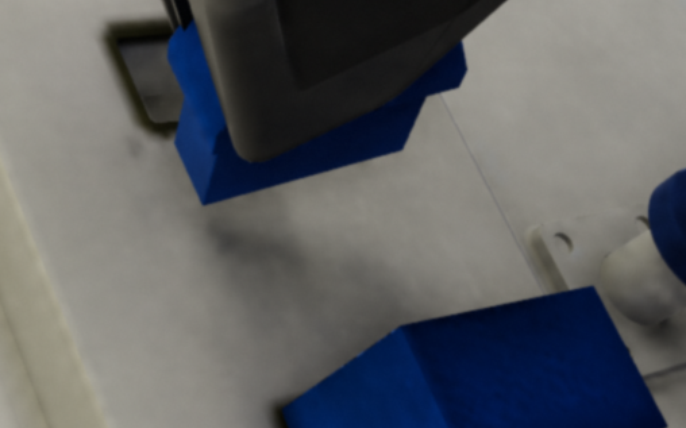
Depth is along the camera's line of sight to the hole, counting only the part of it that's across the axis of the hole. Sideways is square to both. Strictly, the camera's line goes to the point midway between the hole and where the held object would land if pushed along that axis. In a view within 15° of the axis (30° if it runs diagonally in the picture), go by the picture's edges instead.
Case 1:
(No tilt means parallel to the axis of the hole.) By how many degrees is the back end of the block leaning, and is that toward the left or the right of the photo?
17°, toward the left.
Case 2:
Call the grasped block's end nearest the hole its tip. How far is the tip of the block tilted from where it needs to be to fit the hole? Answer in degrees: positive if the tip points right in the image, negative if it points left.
+17°
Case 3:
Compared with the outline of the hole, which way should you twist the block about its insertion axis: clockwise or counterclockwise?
Twist it counterclockwise.
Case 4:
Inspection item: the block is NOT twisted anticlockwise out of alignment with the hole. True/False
True
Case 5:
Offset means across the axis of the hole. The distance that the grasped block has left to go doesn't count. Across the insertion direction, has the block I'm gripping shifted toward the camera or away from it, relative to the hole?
It has shifted toward the camera.
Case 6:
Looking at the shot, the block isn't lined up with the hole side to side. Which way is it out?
Right
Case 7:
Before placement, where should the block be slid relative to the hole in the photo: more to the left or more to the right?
It should be slid more to the left.
